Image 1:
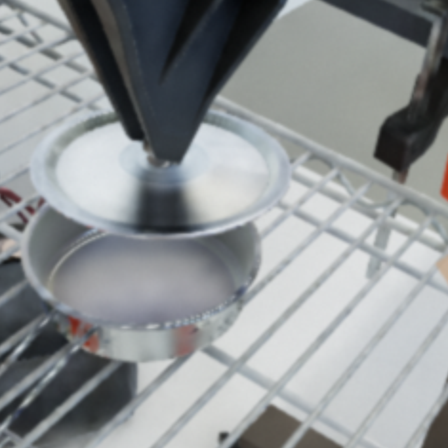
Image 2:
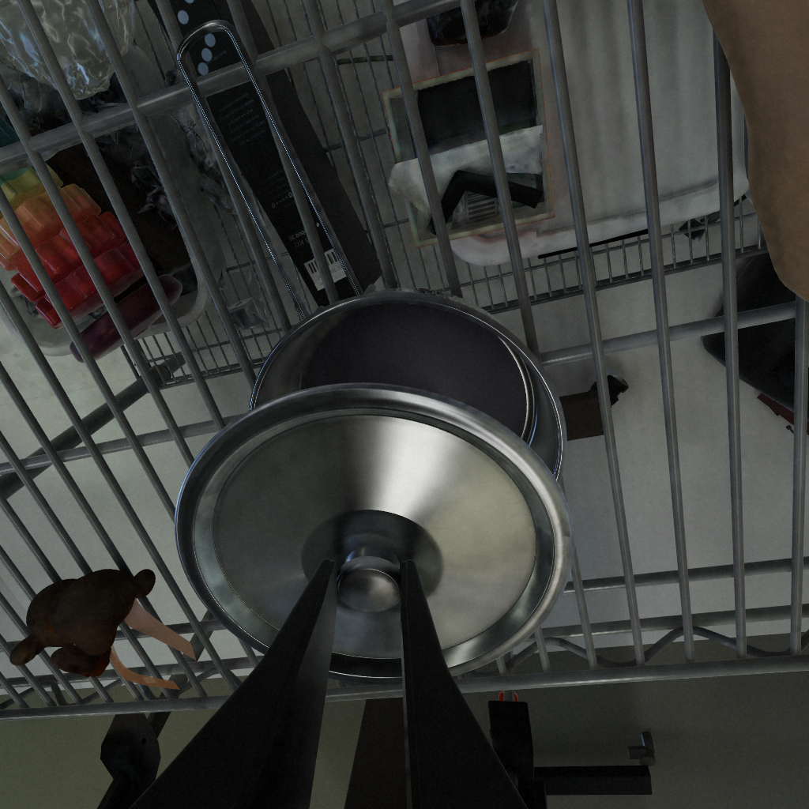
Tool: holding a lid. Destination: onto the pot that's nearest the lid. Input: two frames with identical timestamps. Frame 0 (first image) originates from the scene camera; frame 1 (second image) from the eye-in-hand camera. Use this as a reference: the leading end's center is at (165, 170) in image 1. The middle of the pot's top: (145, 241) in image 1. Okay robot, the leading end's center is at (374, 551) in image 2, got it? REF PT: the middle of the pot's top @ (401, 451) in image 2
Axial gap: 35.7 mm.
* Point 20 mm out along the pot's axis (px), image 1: (144, 204)
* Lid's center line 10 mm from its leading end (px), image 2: (370, 580)
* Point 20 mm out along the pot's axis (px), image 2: (391, 489)
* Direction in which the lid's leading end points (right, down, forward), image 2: [0.04, -0.48, 0.87]
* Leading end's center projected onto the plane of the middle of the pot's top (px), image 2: (394, 473)
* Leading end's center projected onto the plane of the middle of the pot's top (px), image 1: (165, 237)
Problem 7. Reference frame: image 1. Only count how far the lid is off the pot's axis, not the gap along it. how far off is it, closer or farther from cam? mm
farther, 2.8 mm
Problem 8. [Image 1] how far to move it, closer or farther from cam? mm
closer, 2.8 mm
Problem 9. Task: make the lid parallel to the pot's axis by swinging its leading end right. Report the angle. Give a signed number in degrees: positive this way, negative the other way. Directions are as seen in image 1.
-1
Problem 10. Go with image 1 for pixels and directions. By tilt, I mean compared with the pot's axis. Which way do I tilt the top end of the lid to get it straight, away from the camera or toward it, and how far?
Toward the camera, 6 degrees
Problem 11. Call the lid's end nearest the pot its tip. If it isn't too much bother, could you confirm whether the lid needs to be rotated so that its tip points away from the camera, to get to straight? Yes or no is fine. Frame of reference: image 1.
Yes
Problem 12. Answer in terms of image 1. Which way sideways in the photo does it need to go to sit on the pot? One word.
left
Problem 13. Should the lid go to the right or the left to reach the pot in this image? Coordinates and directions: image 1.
The left
